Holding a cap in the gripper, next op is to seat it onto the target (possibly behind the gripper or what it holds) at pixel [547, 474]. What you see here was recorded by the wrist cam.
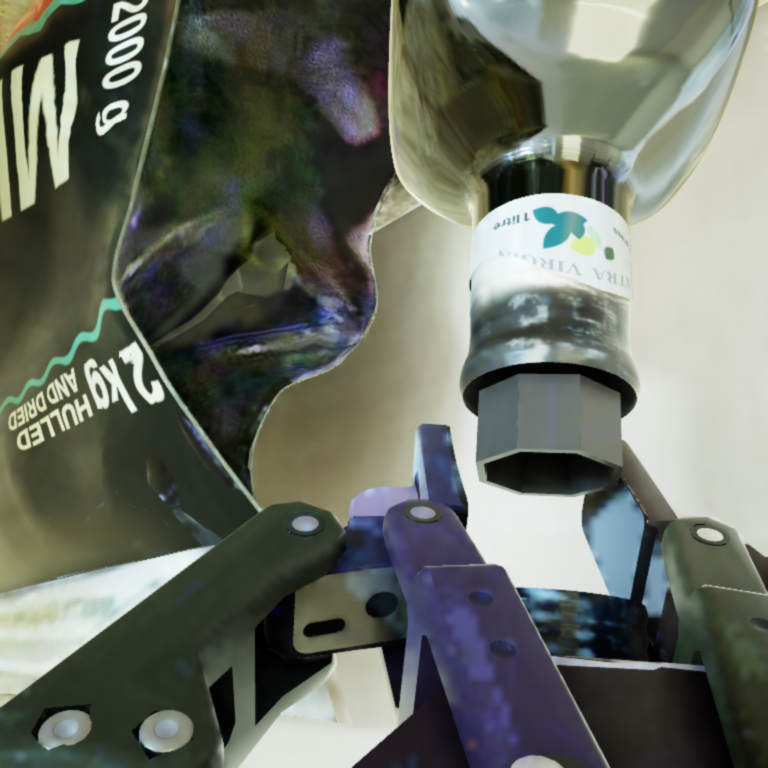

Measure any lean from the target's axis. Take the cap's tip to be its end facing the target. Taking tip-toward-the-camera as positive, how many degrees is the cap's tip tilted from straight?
4 degrees

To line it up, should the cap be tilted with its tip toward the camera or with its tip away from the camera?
Tilt it 4° with its tip away from the camera.

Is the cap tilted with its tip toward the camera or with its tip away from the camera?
It's tilted 4° with its tip toward the camera.

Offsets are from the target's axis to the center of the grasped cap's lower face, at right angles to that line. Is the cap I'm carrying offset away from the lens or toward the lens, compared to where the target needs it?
It's offset away from the lens.

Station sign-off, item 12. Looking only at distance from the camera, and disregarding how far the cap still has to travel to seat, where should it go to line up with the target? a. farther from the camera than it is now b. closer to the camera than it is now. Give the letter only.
b

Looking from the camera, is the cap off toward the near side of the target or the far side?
Far side
